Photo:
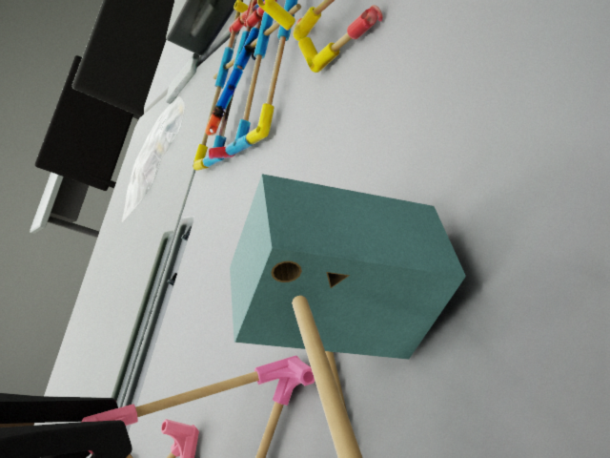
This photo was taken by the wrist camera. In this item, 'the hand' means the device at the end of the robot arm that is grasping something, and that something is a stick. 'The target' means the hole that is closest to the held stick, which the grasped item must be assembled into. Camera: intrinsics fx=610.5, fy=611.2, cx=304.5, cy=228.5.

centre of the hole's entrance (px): (286, 271)
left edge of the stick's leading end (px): (291, 303)
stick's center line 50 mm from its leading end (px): (332, 402)

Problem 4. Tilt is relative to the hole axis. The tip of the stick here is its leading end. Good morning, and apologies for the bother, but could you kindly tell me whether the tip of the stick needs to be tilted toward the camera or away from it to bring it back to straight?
Toward

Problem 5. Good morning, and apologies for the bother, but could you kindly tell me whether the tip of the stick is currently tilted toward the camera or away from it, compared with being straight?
Away
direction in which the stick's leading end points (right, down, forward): [-0.16, -0.35, 0.92]

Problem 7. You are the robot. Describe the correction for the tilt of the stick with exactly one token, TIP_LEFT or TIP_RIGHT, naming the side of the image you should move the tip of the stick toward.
TIP_RIGHT

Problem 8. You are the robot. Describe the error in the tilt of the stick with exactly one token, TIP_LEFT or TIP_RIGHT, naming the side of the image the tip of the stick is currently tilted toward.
TIP_LEFT
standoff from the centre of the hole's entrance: 16.7 mm
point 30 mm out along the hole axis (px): (297, 344)
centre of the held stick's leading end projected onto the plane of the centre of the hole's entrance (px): (293, 263)

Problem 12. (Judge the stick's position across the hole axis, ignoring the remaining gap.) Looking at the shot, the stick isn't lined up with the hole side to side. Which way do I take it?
Left
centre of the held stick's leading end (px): (299, 301)

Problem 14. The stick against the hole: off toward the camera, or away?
toward the camera

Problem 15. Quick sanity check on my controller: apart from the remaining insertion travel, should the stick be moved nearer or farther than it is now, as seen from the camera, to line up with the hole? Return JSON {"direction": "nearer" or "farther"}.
{"direction": "farther"}
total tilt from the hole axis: 21°
